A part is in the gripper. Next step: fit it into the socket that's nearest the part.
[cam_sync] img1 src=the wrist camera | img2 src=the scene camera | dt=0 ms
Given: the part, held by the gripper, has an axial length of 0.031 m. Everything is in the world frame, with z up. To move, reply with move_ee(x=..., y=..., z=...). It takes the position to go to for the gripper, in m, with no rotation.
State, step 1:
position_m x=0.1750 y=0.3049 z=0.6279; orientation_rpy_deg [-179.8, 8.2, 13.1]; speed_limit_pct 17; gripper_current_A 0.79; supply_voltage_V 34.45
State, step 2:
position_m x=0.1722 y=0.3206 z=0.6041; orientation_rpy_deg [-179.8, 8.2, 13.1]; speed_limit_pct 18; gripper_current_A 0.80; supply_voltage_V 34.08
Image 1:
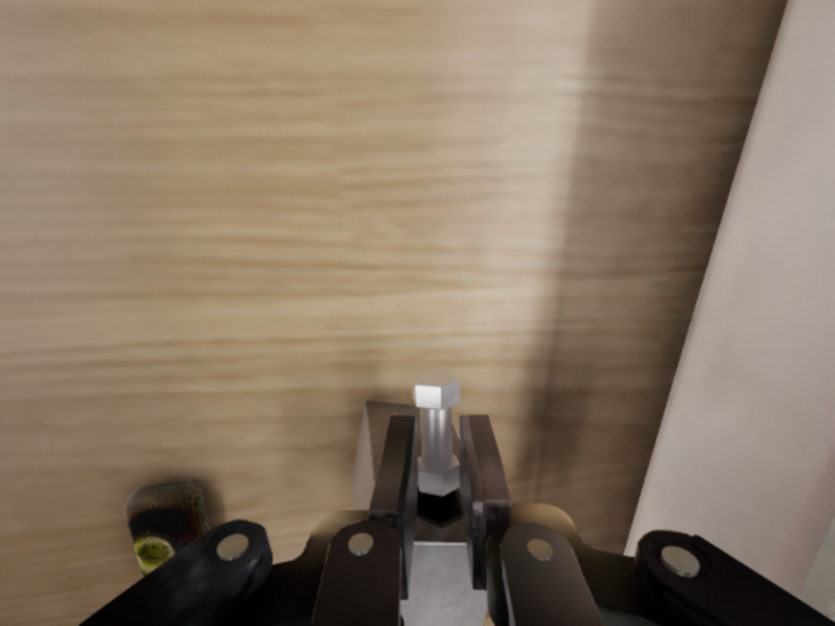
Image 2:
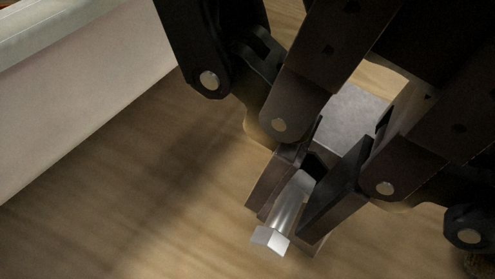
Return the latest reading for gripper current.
0.80 A
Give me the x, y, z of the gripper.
x=0.1722 y=0.3206 z=0.6041
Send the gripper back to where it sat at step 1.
move_ee(x=0.1750, y=0.3049, z=0.6279)
